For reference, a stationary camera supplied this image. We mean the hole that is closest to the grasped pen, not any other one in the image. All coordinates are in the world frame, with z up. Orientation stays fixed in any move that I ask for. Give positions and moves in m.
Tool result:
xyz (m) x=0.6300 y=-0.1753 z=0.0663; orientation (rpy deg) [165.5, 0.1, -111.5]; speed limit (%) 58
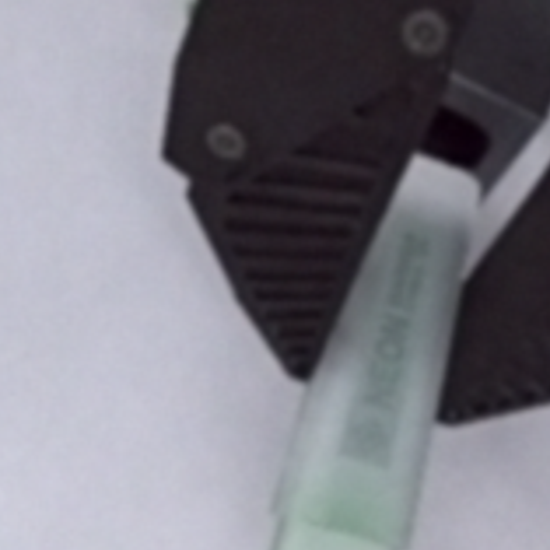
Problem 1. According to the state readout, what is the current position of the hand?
x=0.6300 y=-0.1753 z=0.0663
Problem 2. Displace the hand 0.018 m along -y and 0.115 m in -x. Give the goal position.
x=0.5150 y=-0.1933 z=0.0663
